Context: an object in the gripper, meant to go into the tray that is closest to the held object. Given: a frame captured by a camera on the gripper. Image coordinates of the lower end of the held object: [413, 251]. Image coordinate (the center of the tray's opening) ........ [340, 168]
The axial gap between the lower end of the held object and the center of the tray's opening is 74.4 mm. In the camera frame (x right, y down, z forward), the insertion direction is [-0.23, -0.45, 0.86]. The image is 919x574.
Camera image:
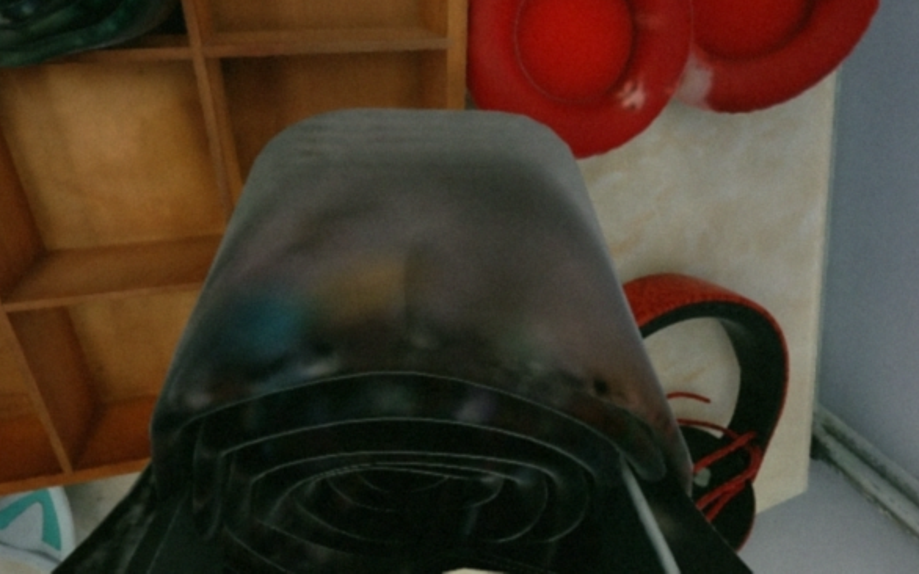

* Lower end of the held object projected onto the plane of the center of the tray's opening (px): [369, 165]
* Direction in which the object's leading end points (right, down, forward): [0.00, -0.69, 0.72]
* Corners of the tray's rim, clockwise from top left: [204, 57], [448, 47], [445, 253], [243, 277]
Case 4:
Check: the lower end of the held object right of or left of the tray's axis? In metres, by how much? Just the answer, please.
Right, 0.0103 m
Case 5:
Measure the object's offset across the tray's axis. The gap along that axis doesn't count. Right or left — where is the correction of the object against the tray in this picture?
Left
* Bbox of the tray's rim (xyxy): [204, 47, 448, 277]
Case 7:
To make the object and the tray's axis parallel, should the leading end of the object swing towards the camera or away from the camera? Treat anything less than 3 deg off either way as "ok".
Away
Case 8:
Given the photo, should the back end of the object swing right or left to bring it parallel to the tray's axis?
Right
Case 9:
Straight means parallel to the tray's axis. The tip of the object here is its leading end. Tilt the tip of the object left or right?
Left
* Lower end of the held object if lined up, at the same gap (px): [372, 257]
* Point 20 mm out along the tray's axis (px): [347, 186]
